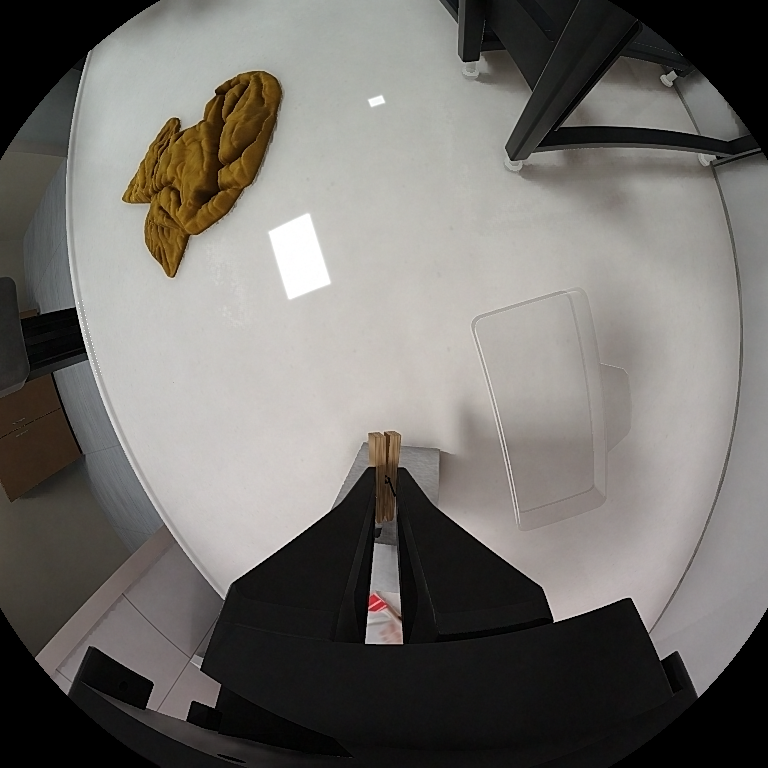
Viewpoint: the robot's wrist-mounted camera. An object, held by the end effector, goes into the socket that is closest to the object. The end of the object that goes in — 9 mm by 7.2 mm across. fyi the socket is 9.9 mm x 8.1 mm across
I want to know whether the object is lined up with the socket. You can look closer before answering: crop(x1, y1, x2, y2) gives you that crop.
crop(320, 440, 440, 560)
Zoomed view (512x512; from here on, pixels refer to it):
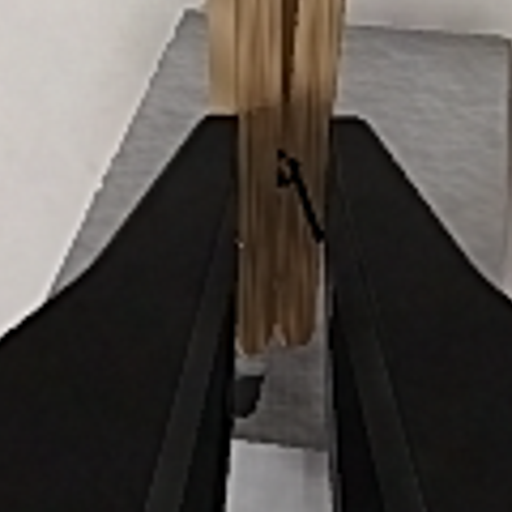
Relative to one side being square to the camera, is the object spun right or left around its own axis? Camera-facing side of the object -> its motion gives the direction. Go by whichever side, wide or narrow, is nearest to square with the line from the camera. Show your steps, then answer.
Across its leading end, its midline runs from (224, 342) to (301, 328)
Square to the camera, that would run from (221, 333) to (305, 337)
So it's rolled about 24° right
So: right
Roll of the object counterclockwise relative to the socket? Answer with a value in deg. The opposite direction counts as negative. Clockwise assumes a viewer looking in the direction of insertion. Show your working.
Across its leading end, its midline runs from (224, 342) to (301, 328)
Matched to the socket, that would run from (222, 330) to (304, 340)
So it's rolled about 32° counterclockwise
So: 32
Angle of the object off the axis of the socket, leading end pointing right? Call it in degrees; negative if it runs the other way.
-2
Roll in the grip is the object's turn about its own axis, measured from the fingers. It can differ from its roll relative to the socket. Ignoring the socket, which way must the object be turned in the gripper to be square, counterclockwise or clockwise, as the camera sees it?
It must be turned clockwise in the gripper.
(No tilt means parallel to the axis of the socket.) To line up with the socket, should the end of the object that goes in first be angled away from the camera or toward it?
away
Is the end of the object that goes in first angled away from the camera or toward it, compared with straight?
toward
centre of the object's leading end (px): (263, 335)
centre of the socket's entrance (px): (211, 383)
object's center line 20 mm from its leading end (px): (270, 148)
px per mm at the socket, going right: 10.2
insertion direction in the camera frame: [-0.01, 0.95, 0.30]
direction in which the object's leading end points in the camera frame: [-0.04, 0.99, 0.11]
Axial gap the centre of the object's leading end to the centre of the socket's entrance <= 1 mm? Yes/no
no
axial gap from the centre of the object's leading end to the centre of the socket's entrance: 6.6 mm
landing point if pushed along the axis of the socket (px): (262, 383)
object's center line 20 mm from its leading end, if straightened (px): (265, 170)
